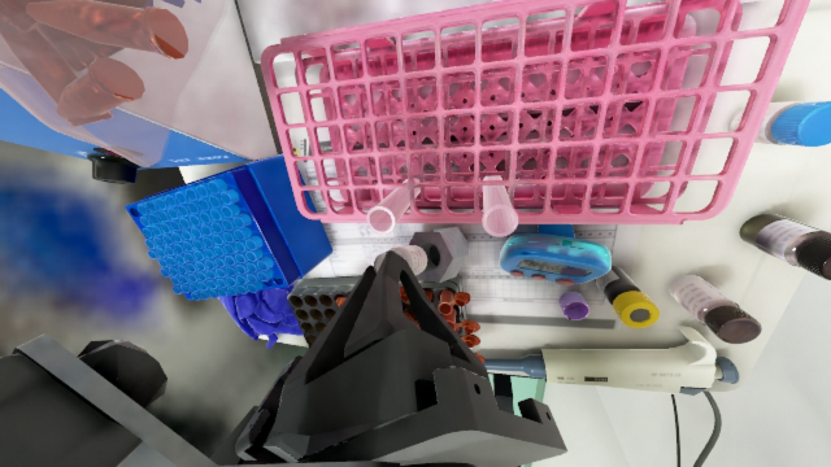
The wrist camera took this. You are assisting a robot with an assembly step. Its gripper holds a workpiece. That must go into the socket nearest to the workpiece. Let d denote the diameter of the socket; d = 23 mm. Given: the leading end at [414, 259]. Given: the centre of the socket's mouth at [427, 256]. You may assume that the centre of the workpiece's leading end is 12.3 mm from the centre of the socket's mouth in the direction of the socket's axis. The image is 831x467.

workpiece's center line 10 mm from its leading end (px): [408, 260]
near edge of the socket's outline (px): [440, 254]
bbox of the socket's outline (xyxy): [414, 242, 440, 271]
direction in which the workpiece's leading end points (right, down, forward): [0.45, 0.00, 0.89]
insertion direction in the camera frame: [0.52, -0.01, 0.86]
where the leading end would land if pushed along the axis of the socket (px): [423, 258]

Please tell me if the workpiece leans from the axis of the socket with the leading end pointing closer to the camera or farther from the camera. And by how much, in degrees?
farther, 5°

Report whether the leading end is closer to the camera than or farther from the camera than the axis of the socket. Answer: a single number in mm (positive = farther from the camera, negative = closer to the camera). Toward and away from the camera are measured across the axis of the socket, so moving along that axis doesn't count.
+3.8
